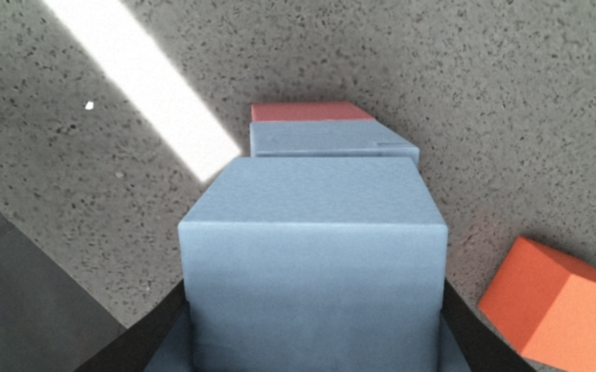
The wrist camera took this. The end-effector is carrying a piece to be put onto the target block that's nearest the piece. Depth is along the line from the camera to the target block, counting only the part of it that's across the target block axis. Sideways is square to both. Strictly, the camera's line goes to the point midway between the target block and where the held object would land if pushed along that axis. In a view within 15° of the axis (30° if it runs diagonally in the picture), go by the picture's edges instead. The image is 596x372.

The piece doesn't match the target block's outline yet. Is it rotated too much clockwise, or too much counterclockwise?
It's rotated too much counterclockwise.

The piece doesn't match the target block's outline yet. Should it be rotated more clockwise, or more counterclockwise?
It should be rotated more clockwise.

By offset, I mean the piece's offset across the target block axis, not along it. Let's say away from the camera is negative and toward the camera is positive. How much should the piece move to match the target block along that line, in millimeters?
-3 mm

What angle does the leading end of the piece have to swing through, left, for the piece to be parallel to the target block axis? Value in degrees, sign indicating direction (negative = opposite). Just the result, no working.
11.3
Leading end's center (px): [321, 239]
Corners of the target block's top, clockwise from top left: [254, 151], [421, 147], [409, 291], [257, 301]
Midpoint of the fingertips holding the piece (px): [313, 253]
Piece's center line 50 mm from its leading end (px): [312, 330]
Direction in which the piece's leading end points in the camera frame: [0.09, -0.31, 0.95]
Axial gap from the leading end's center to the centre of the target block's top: 11 mm
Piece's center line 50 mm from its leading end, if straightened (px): [359, 329]
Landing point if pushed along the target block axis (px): [316, 227]
